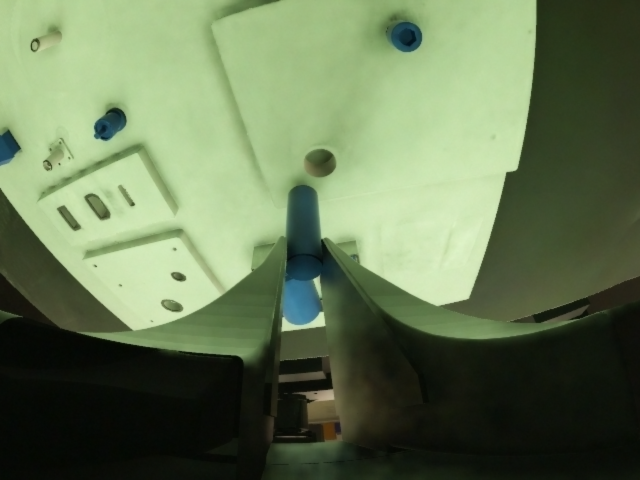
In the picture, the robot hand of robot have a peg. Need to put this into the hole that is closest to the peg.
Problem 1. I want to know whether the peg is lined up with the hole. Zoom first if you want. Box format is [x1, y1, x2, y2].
[220, 130, 400, 310]
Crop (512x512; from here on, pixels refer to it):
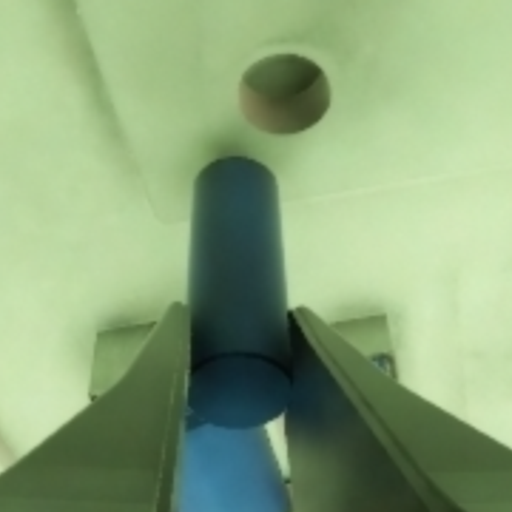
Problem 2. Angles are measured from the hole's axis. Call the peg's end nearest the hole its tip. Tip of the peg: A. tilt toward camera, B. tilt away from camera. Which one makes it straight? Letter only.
A
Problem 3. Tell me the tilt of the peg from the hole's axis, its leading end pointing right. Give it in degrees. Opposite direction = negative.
0
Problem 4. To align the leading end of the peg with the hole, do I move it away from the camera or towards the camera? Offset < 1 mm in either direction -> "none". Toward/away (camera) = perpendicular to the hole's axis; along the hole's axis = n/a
towards
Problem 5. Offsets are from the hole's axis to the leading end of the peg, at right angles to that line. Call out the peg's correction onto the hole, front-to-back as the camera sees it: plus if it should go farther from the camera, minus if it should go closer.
-16 mm
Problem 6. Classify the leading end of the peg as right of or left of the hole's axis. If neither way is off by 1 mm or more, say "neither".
left
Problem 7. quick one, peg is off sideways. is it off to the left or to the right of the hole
to the left
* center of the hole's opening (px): (283,95)
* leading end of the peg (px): (235,191)
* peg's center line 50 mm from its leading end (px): (238,394)
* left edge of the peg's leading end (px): (192,194)
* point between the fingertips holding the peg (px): (231,323)
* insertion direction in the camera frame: [-0.05, -0.71, 0.70]
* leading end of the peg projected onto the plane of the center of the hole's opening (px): (235,172)
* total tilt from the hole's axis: 3 degrees
